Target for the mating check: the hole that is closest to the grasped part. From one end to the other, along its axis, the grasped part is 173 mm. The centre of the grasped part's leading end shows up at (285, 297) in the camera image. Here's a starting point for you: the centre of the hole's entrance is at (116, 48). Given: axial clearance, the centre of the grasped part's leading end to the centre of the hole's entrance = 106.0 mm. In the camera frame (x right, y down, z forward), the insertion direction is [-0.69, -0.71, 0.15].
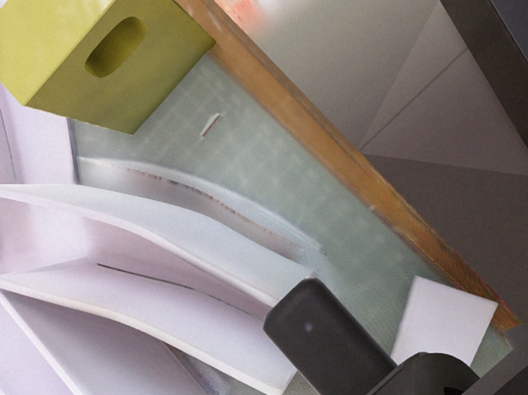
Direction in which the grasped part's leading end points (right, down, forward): [-0.68, -0.70, 0.22]
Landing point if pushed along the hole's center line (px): (79, 77)
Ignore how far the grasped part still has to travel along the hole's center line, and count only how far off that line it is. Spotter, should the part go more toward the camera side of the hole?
No
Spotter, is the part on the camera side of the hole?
Yes
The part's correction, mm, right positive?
16.6 mm
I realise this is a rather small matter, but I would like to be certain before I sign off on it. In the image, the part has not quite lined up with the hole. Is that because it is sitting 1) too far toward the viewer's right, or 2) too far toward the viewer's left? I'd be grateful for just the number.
2
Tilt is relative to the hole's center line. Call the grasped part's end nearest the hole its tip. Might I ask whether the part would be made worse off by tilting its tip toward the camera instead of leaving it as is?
No
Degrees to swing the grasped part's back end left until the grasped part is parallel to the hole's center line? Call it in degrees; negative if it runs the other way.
-1
